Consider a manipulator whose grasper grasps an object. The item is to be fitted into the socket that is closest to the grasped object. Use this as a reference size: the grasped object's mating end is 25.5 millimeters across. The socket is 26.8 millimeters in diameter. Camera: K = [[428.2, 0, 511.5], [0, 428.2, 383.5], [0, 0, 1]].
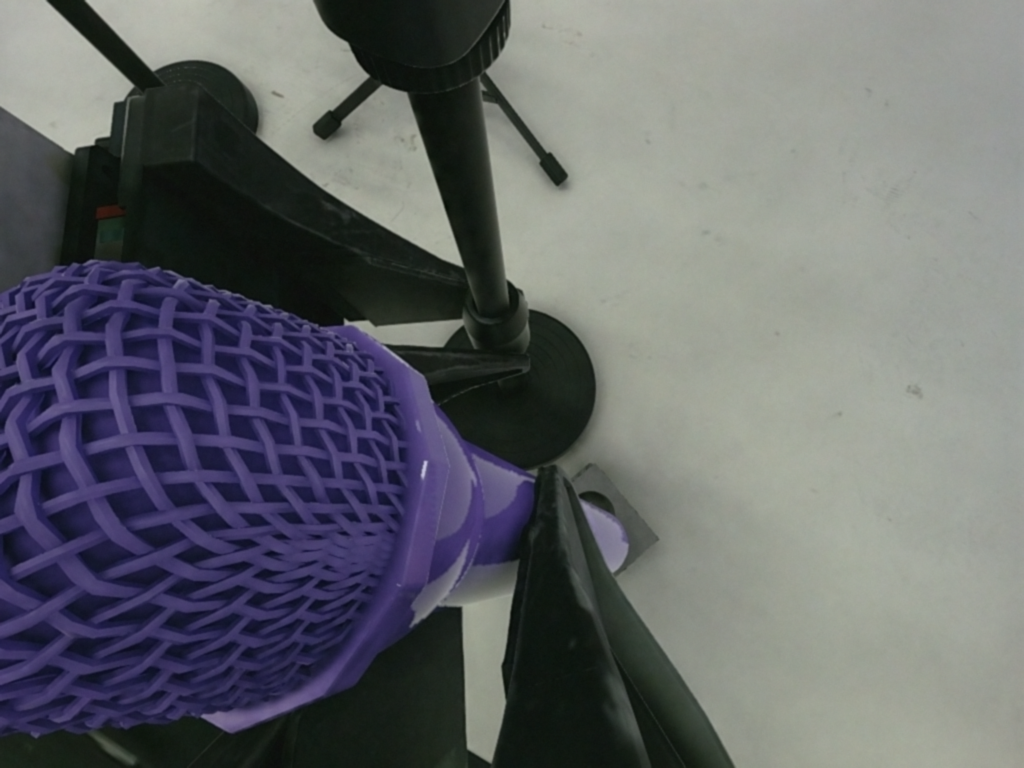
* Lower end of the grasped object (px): x=604, y=543
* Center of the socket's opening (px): x=591, y=515
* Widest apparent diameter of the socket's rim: 49 px
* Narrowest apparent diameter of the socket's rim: 46 px
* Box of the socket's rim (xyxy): [568, 491, 615, 539]
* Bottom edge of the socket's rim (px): x=592, y=539
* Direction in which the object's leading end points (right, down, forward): [0.40, 0.35, 0.85]

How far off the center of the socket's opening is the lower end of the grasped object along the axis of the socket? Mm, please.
Can't tell exactly from nearly end-on: probably 4 to 31 mm. A look from the side would help.
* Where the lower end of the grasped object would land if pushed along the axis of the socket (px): x=601, y=540

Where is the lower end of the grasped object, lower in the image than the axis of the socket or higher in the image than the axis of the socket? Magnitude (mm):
13.6 mm lower

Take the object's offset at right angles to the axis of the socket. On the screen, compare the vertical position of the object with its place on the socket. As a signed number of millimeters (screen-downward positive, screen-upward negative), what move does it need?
-13.6 mm

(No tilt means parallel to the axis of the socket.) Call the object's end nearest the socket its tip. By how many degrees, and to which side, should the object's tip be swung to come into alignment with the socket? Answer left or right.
21 degrees, left

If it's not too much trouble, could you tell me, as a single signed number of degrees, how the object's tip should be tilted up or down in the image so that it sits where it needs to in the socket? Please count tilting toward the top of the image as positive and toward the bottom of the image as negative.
+9°

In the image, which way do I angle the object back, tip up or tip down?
Tip up

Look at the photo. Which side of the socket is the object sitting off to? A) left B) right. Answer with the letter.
B
